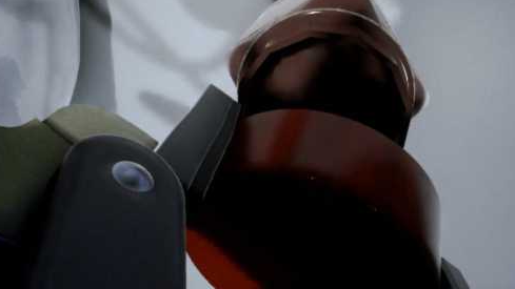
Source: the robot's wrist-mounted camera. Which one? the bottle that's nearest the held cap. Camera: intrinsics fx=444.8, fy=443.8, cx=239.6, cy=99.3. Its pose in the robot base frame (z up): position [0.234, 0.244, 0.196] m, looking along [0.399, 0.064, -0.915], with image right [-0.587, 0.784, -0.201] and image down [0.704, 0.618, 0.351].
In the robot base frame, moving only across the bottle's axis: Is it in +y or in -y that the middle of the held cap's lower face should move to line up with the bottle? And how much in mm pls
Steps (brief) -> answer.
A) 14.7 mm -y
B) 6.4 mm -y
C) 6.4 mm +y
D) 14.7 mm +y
Move right ≈ -0.3 mm, along [-0.59, 0.81, 0.00]
Move away from the camera ≈ -10.4 mm, along [0.81, 0.59, 0.00]
y: -0.3 × 0.81 + -10.4 × 0.59 = -6.4 mm
So: B

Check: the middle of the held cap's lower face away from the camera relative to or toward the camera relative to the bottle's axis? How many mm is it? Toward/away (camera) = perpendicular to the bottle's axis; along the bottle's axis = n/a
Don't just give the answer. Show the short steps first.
Leading end at (314, 203), bottle at (320, 116)
Gap along the axis ≈ 18.0 mm
Pushed straight on, it lands at (318, 158)
Its miss has a component of 42.3 px away from the camera
Scale that way ≈ 4.09 px/mm
Offset = 42.3 / 4.09 = 10.3 mm
So: away, 10.3 mm

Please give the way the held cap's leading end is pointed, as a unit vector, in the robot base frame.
[-0.28, -0.02, -0.96]

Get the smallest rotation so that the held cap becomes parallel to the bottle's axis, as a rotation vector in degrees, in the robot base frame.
[1, -16, 0]

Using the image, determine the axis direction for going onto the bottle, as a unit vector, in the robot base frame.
[0.00, 0.00, -1.00]

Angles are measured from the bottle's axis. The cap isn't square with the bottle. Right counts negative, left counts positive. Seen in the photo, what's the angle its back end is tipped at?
9°

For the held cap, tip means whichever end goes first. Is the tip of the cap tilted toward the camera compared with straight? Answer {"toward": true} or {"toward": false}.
{"toward": true}

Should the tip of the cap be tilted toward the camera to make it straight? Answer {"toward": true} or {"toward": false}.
{"toward": false}
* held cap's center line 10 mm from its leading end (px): (301, 246)
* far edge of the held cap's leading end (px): (311, 274)
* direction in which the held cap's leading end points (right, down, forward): [0.34, -0.54, 0.77]
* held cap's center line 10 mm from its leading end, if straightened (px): (311, 237)
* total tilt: 16°
